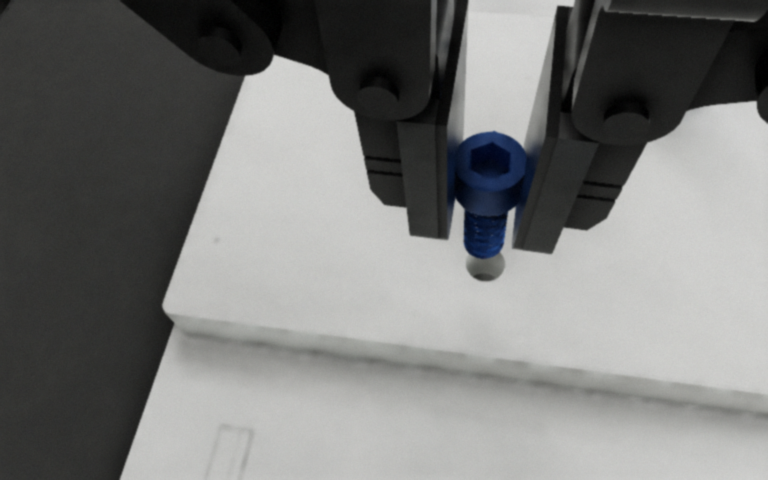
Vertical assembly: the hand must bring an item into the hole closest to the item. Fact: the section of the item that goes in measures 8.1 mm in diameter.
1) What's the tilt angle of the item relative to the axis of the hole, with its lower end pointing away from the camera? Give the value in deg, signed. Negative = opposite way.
-1

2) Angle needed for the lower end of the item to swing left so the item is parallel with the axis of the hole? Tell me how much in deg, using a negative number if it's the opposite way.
-1

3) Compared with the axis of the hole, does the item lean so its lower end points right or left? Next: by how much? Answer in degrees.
left, 1°

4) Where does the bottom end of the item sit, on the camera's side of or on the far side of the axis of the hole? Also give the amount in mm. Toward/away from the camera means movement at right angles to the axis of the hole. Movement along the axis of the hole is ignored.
camera's side, 6 mm

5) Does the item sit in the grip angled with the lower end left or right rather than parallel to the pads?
right
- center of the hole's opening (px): [485, 263]
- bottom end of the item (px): [483, 242]
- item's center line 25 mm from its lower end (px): [489, 171]
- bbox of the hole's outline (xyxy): [466, 246, 504, 280]
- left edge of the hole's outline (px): [465, 262]
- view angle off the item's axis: 30°
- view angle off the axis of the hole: 27°
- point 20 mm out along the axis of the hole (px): [488, 219]

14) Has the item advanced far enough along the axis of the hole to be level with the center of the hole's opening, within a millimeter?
no
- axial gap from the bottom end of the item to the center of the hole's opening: 20 mm
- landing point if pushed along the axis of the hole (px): [481, 285]
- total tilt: 1°
